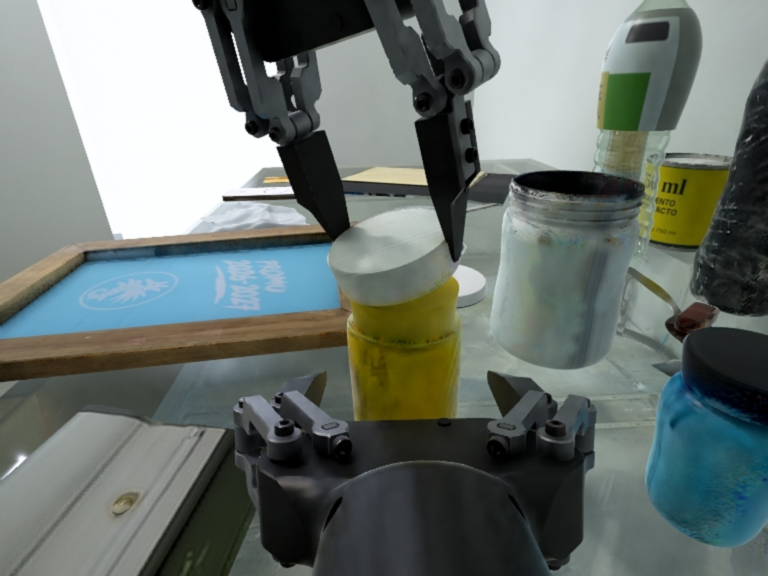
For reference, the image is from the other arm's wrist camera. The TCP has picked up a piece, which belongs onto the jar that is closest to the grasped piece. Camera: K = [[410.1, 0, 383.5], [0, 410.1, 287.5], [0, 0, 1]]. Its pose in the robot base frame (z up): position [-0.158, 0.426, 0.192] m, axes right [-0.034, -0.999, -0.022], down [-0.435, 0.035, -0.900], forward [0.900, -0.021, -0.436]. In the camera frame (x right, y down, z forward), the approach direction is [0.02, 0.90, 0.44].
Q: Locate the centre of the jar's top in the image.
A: (403, 285)
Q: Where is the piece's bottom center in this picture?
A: (399, 267)
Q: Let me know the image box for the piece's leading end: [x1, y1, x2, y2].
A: [341, 234, 460, 306]
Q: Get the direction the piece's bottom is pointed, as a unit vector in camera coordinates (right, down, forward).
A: [0.29, 0.79, 0.54]
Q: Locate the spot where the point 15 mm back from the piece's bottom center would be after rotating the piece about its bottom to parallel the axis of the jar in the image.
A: (399, 236)
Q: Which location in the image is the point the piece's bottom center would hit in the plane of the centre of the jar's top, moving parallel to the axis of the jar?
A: (399, 288)
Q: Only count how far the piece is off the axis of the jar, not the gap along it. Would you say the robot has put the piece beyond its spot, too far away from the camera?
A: No
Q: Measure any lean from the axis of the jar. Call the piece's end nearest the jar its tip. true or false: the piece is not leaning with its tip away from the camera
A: false
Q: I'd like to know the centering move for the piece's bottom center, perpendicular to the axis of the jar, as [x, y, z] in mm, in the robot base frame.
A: [3.8, -2.2, 0.0]
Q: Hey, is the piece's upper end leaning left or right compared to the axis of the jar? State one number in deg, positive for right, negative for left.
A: -15
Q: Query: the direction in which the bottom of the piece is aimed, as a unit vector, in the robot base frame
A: [0.13, -0.27, -0.95]
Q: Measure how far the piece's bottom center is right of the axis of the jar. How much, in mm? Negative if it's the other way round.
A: -1.9
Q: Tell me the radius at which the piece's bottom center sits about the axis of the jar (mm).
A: 4.4 mm
